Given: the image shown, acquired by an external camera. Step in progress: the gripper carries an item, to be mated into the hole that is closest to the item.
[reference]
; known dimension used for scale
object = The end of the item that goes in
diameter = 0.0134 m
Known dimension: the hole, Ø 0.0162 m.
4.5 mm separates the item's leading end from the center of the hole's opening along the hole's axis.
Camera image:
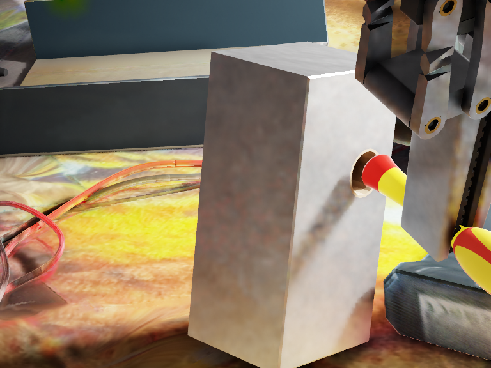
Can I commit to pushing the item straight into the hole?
No. Tilt the item's tail end 17° up in the image and 6° away from the camera, pivoting on its leading end. Shift the item 2.6 mm down in the image and 2.3 mm away from the camera. Then slide it straight in.

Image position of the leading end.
[374, 168]

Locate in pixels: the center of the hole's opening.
[365, 173]

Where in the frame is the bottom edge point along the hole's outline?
[358, 194]

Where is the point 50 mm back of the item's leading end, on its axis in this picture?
[466, 241]

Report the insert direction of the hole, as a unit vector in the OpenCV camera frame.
[-0.73, -0.25, 0.63]

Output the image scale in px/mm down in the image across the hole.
2.8

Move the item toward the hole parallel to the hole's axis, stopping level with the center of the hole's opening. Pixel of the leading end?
[364, 165]

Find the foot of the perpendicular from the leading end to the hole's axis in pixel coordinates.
[375, 176]
